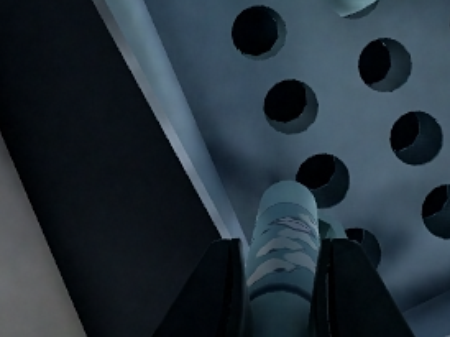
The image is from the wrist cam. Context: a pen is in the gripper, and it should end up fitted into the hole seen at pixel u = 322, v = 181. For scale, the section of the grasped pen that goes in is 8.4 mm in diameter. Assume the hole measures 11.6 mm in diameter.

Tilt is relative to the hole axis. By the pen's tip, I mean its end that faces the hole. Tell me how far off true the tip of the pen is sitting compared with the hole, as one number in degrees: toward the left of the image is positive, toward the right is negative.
-5°
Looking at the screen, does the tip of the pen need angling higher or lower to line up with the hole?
Higher
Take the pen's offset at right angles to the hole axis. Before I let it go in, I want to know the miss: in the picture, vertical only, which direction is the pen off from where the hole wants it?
Down
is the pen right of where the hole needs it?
no
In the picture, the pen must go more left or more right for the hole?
More right
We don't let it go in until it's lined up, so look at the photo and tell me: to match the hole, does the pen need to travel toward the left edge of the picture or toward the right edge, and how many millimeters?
Toward the right edge, 7.3 mm
